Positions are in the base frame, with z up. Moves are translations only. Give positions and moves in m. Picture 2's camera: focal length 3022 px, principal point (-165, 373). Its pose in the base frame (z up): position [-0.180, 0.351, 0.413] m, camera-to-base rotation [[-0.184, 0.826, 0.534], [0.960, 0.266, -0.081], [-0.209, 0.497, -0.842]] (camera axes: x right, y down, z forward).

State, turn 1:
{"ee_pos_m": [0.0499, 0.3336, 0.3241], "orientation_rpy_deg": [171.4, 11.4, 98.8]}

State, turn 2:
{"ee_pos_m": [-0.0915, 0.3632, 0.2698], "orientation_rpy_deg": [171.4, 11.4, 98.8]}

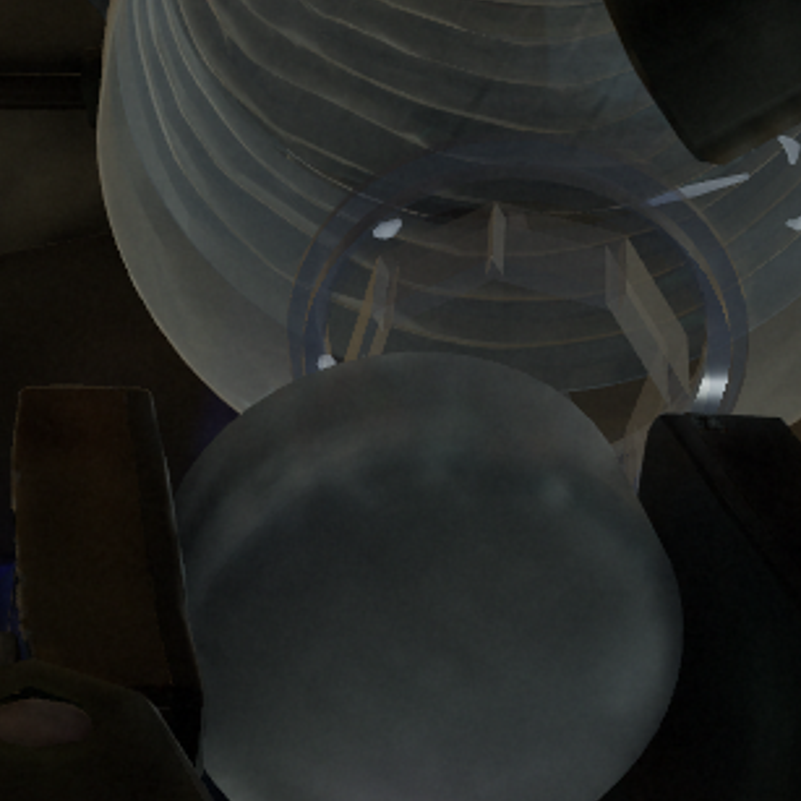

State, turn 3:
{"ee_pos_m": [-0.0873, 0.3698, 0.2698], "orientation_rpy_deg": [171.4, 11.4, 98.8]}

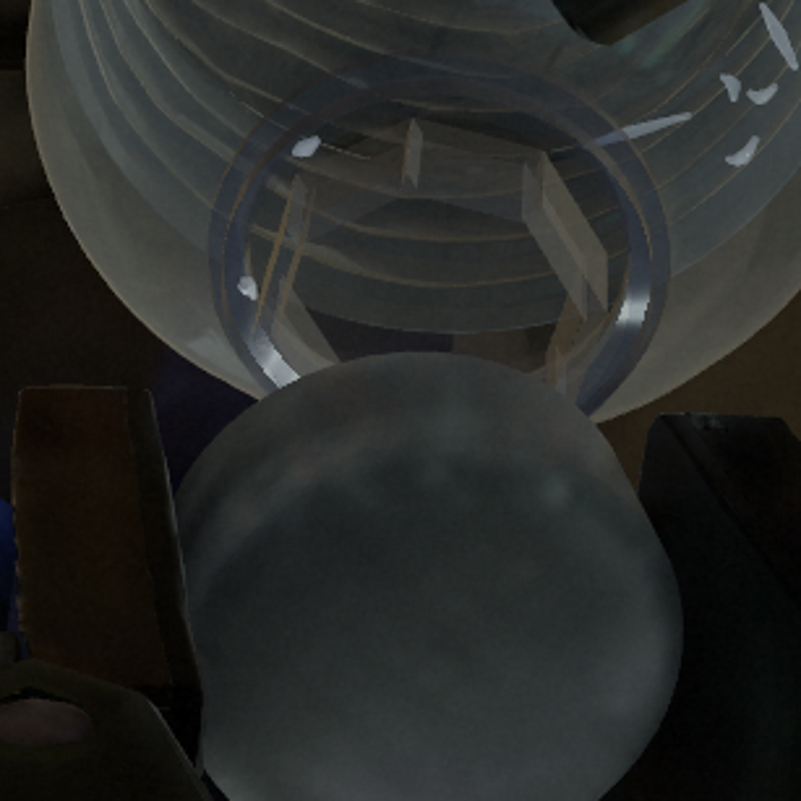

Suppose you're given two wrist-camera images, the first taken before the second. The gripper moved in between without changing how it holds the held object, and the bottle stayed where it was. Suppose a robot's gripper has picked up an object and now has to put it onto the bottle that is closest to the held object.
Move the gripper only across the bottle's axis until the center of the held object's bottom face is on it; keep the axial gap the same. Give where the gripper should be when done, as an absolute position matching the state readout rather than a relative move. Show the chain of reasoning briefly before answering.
Now at [-0.0873, 0.3698, 0.2698]
Move by [0.0004, 0.0006, 0.0000]
x: -0.0873 + 0.0004 = -0.0869
y: 0.3698 + 0.0006 = 0.3704
z: 0.2698 + 0.0000 = 0.2698
Answer: [-0.0869, 0.3704, 0.2698]
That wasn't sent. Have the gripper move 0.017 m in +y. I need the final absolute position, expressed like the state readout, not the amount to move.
[-0.0873, 0.3868, 0.2698]
